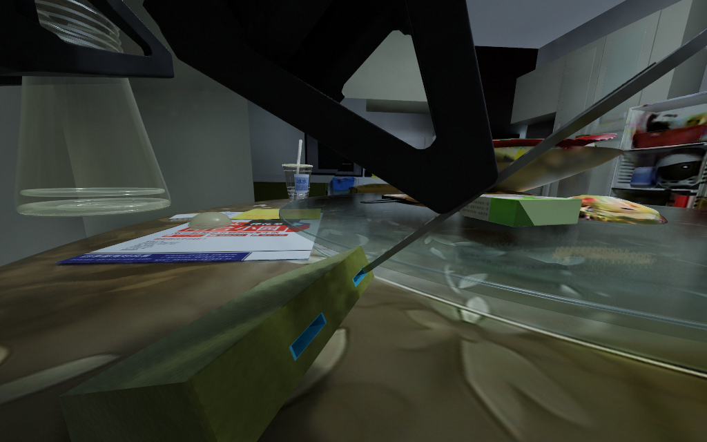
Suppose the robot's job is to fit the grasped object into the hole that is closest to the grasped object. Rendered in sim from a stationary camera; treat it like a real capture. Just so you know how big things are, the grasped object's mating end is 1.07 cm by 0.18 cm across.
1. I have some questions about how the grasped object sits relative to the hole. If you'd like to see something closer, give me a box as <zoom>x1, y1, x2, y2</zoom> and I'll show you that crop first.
<zoom>290, 140, 490, 340</zoom>
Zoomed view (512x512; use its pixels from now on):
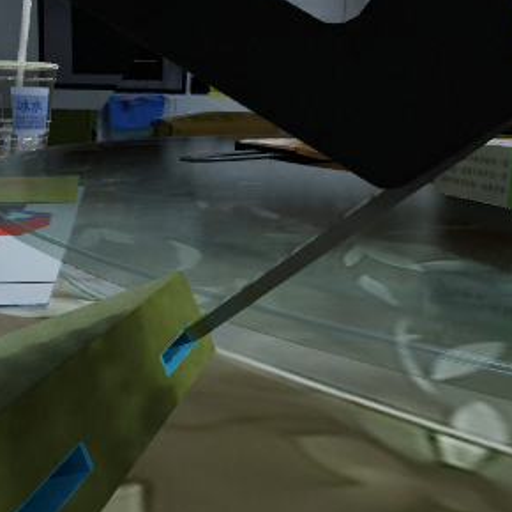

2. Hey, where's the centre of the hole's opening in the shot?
(180, 347)

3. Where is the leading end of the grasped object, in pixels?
(191, 332)

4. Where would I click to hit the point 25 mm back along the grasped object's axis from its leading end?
(358, 216)

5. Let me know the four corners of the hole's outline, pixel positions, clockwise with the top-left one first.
(190, 324), (197, 340), (169, 374), (161, 355)

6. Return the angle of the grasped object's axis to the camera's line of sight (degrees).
61°

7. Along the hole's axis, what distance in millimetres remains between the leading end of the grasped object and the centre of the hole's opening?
5.6 mm

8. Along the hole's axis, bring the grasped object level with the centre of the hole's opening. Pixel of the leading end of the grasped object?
(154, 344)

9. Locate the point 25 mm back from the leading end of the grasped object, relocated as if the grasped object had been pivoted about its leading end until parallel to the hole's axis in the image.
(390, 270)

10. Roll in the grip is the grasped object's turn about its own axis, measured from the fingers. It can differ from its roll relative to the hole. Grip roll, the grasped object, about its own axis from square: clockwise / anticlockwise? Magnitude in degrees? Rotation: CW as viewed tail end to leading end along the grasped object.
clockwise, 3°

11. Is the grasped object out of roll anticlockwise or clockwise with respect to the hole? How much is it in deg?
clockwise, 4°

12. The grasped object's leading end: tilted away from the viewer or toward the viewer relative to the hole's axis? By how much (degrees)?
away, 5°

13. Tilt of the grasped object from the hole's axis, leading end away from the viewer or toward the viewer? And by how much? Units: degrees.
away, 5°

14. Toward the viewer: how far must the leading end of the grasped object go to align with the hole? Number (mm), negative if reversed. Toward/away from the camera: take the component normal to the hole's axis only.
-6.8
